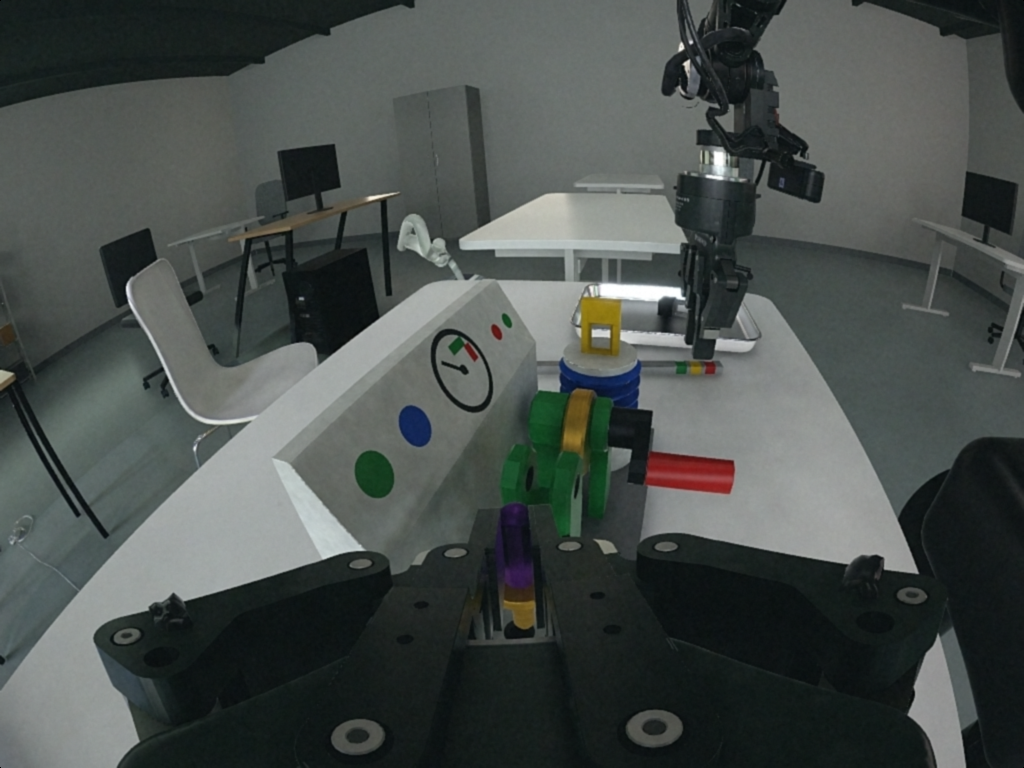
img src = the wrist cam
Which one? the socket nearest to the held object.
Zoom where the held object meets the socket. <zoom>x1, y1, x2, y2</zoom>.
<zoom>460, 570, 590, 700</zoom>
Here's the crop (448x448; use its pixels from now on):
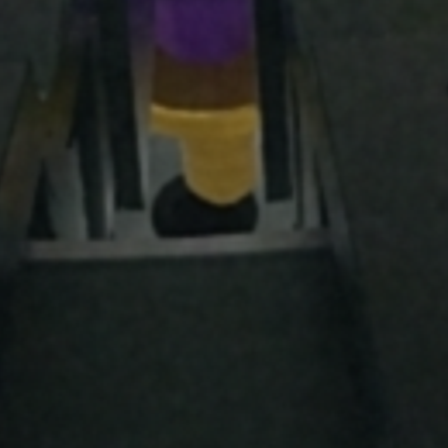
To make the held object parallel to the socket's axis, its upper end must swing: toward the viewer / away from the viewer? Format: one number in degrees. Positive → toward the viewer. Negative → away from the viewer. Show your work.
If it were straight, the held object would be seen about 29° from end-on
It's seen about 36° from end-on
Its upper end leans 36 - 29 = 7° away from the viewer, so its lower end points toward the viewer
Answer: 7
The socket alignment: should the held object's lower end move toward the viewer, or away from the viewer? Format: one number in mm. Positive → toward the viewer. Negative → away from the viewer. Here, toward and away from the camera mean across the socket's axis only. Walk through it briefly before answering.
Lower end at (224, 187), socket at (204, 213)
Gap along the axis ≈ 14.5 mm
Pushed straight in, it lands at (230, 245)
Its miss has a component of 34.3 px toward the viewer
Scale that way ≈ 7.28 px/mm
Offset = 34.3 / 7.28 = 4.7 mm
Answer: -4.7
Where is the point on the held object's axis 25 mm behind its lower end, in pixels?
(209, 40)
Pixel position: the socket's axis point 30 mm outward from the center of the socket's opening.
(186, 81)
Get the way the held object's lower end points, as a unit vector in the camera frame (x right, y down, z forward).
[0.07, 0.92, 0.38]
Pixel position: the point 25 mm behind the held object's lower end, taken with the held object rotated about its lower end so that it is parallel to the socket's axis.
(210, 66)
